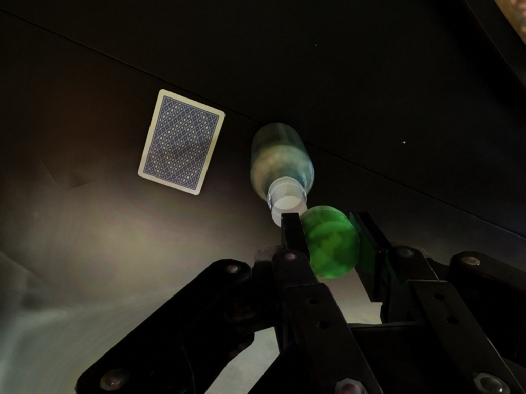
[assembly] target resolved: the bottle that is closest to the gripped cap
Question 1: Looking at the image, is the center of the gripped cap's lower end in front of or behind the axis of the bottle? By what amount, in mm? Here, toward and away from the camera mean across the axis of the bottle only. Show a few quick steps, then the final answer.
Leading end at (321,231), bottle at (289,212)
Gap along the axis ≈ 45.6 mm
Pushed straight on, it lands at (309,195)
Its miss has a component of 11.4 px toward the viewer
Scale that way ≈ 1.61 px/mm
Offset = 11.4 / 1.61 = 7.1 mm
Final answer: 7.1 mm in front
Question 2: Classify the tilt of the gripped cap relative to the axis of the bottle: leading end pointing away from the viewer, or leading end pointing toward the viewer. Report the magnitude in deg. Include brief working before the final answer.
If it were straight, the gripped cap would be seen about 28° from end-on
It's seen about 22° from end-on
Its rear end leans 28 - 22 = 6° toward the viewer, so its leading end points away from the viewer
Final answer: 6° away
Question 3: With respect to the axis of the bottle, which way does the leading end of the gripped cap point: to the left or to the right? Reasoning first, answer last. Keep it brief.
Leading end at (321,231)
20 mm back along its center line: (330,248)
If it were straight, that would be at (329,253)
The difference has a component of 2.3 px to the right
At about 2.48 px/mm, that's 2.3 / 2.48 = 0.9 mm
Its rear end leans asin(0.9 / 20) = 3° that way, so its leading end points to the left
Final answer: Left
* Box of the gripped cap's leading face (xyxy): [294, 205, 348, 257]
